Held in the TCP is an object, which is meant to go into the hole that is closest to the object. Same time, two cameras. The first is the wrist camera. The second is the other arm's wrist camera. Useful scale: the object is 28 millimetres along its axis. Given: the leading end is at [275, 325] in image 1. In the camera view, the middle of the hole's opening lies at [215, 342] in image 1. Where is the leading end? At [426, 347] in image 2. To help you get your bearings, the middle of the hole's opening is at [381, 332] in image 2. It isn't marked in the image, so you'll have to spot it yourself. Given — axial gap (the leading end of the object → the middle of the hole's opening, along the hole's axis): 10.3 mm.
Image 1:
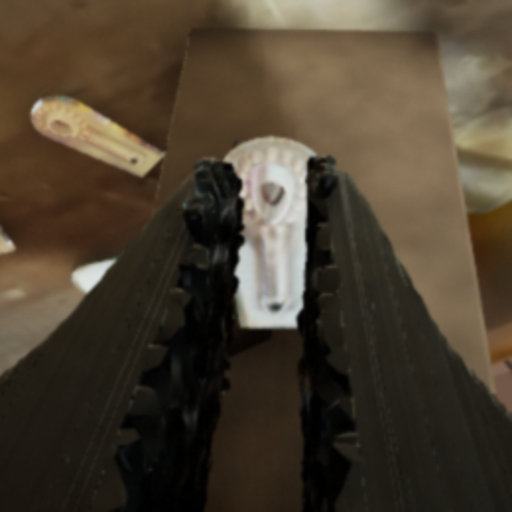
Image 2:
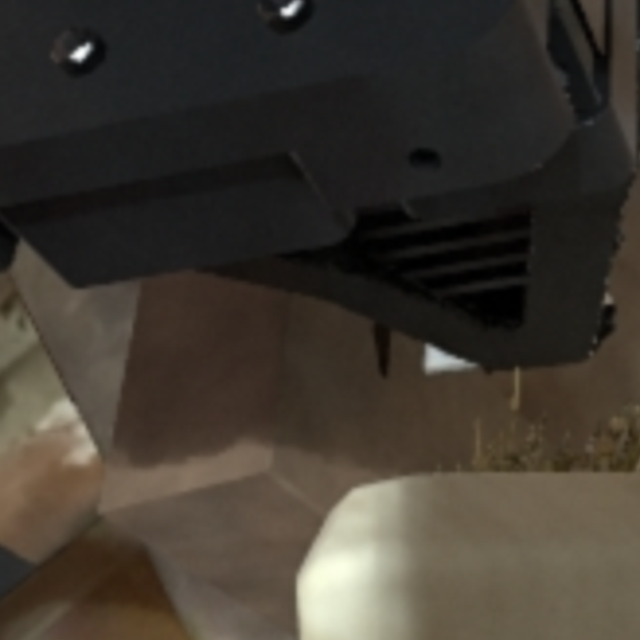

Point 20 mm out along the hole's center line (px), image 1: [207, 241]
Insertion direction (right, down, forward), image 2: [-0.93, 0.23, 0.29]
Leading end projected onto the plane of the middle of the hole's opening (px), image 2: [363, 363]
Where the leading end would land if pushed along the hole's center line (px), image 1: [276, 374]
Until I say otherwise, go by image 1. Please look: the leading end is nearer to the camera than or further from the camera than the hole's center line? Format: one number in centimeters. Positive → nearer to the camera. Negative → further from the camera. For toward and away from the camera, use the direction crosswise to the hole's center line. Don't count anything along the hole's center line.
0.51
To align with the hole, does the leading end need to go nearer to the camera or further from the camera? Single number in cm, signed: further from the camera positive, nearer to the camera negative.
0.51
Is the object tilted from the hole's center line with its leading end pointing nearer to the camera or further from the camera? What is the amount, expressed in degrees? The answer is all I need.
Nearer, 6°
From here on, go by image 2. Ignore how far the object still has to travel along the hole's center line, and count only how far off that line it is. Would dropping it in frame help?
No
